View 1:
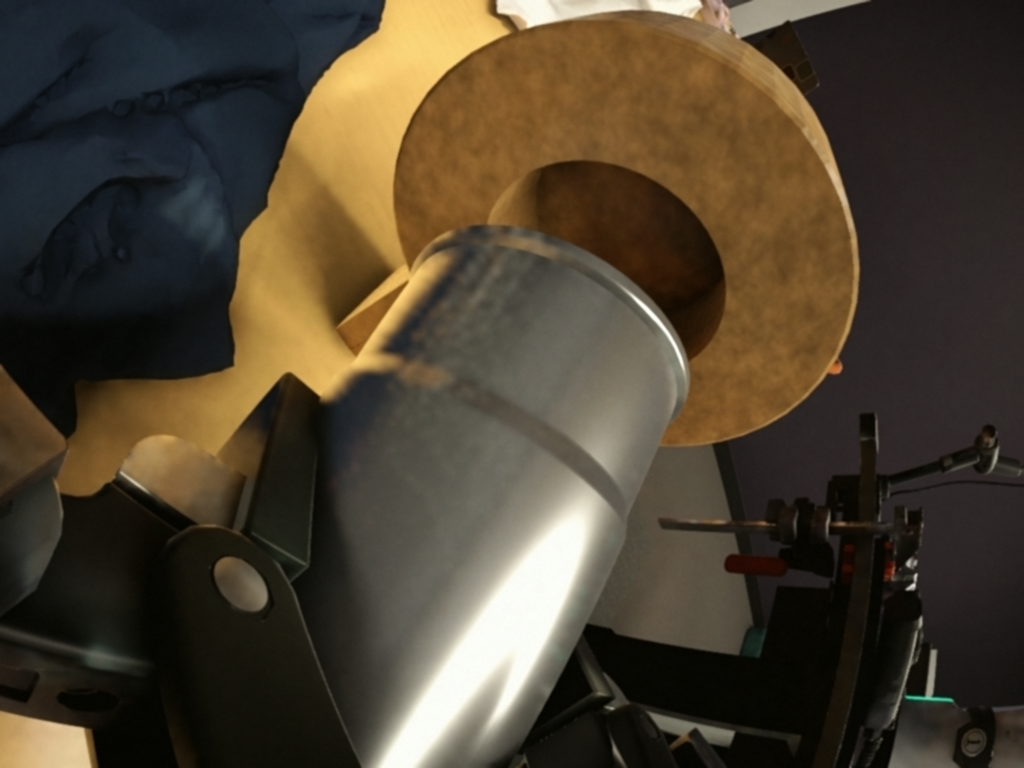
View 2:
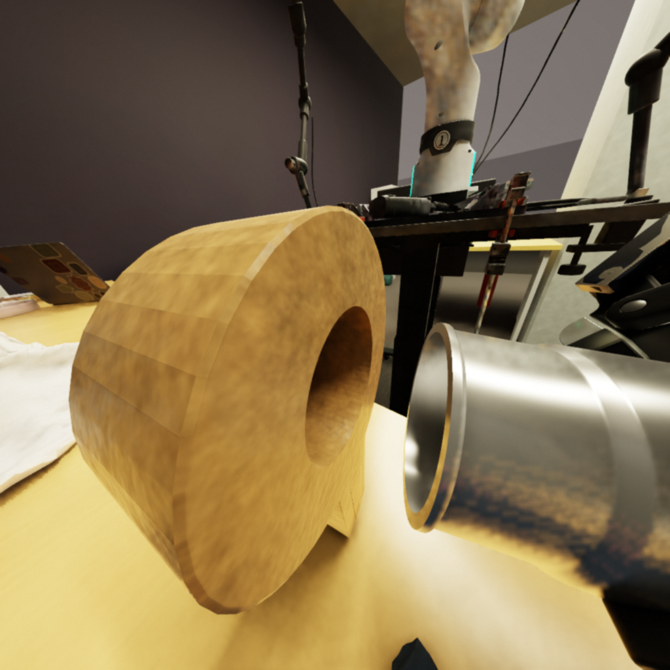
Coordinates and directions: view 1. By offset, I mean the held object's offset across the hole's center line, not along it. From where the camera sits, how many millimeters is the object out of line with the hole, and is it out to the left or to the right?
2.7 mm, to the left

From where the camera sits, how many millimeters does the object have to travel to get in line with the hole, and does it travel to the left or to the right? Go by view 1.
2.7 mm, to the right

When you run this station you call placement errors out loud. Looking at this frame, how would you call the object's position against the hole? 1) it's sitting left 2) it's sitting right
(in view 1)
1

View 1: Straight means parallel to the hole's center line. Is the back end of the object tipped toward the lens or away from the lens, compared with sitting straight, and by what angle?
Away from the lens, 9°
